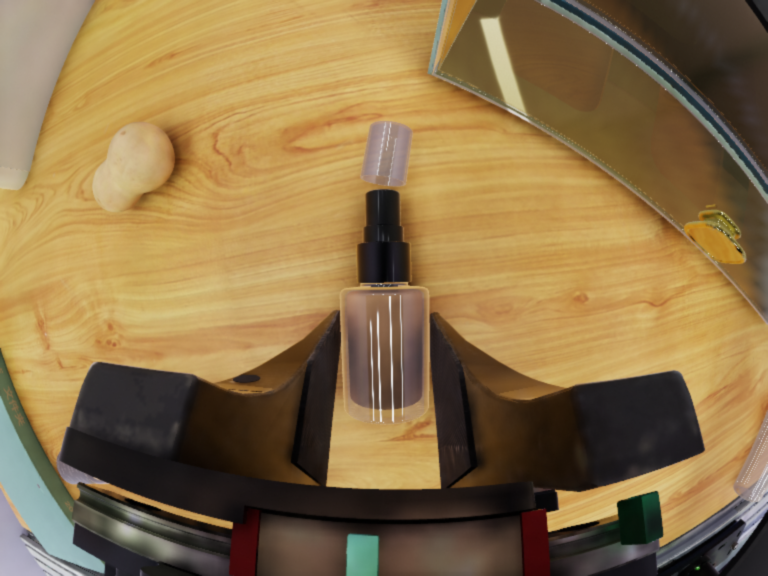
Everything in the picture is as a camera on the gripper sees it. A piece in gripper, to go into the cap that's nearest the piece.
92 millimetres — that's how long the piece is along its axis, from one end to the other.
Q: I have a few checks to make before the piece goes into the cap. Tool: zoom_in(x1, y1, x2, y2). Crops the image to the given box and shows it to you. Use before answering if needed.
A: zoom_in(300, 160, 500, 360)
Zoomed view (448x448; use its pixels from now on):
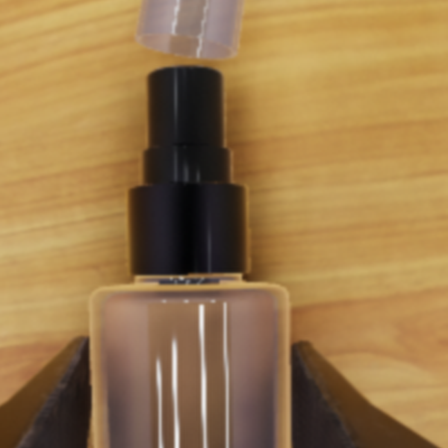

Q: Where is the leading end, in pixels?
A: [184, 73]

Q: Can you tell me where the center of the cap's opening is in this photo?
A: [185, 46]

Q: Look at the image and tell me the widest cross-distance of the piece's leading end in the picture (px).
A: 79

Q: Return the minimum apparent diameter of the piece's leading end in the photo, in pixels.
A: 19

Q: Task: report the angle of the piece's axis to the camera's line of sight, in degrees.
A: 76

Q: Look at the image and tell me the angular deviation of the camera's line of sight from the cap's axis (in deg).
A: 78

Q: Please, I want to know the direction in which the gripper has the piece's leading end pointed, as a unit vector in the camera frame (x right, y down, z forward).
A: [-0.02, -1.00, -0.03]

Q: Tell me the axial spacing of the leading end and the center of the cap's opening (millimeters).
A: 5.1

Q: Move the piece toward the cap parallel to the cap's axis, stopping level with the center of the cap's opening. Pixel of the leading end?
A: [188, 47]

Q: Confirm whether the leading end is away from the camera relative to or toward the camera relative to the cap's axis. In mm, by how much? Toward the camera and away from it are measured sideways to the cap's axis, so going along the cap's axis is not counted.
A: 0.5 mm away

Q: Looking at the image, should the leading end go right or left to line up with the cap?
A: Left

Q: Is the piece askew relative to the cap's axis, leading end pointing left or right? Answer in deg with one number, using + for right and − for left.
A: -10

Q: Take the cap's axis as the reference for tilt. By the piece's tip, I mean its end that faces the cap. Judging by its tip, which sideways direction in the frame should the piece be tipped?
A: Right

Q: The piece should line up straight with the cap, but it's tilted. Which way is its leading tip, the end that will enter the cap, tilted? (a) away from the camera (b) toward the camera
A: a

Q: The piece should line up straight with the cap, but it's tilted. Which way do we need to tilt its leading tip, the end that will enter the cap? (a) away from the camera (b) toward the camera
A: b

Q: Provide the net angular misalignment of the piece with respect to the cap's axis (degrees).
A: 10
